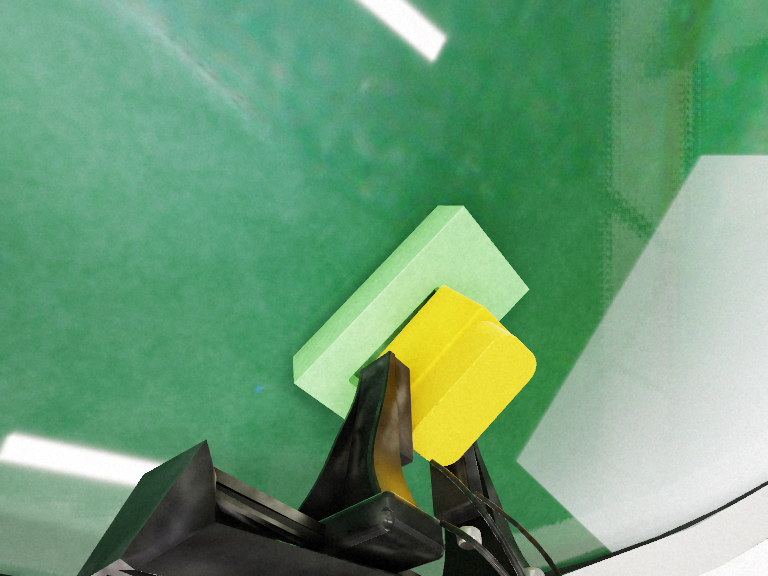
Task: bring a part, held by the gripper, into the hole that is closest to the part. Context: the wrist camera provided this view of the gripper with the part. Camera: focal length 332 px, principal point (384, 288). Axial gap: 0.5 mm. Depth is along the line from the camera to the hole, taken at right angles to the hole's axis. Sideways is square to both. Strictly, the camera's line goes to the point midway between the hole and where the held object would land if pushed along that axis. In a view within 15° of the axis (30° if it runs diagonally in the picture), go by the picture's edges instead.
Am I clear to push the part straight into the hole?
Not yet. Roll the part 2° clockwise, as seen from its tail end. Shift the part 6 mm left. Then slide it straight in.

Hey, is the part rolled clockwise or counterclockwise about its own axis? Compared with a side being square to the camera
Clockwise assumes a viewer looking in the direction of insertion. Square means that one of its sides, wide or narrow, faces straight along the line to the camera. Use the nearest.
counterclockwise

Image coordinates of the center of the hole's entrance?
(414, 352)

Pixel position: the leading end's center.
(422, 345)

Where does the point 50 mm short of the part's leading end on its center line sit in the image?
(469, 396)

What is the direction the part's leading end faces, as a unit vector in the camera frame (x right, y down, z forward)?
[-0.27, -0.25, 0.93]

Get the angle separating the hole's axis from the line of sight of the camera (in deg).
33°

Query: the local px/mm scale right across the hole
1.9

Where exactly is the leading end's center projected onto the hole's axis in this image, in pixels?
(414, 353)

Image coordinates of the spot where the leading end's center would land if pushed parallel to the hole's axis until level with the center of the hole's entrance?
(422, 345)
